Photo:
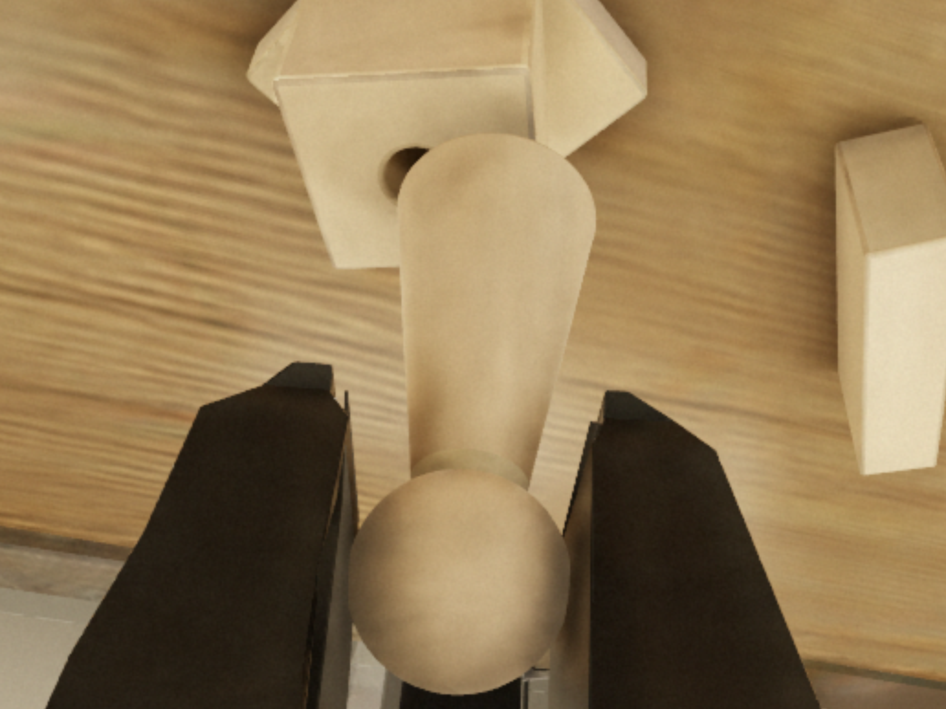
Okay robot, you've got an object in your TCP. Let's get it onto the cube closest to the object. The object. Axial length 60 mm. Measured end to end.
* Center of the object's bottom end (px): [496, 218]
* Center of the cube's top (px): [419, 180]
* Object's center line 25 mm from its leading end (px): [481, 372]
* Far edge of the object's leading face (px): [484, 289]
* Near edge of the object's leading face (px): [511, 131]
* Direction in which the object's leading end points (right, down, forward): [0.05, -0.83, 0.55]
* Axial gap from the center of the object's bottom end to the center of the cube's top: 8.4 mm
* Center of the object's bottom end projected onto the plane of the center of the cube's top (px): [500, 175]
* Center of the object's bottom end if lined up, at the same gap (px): [412, 222]
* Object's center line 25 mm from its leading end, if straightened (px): [484, 369]
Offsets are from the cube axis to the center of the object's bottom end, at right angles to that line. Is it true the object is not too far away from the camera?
Yes
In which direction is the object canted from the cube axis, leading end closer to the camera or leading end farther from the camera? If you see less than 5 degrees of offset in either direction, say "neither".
neither
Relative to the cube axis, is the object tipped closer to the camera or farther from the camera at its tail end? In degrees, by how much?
1 degree farther
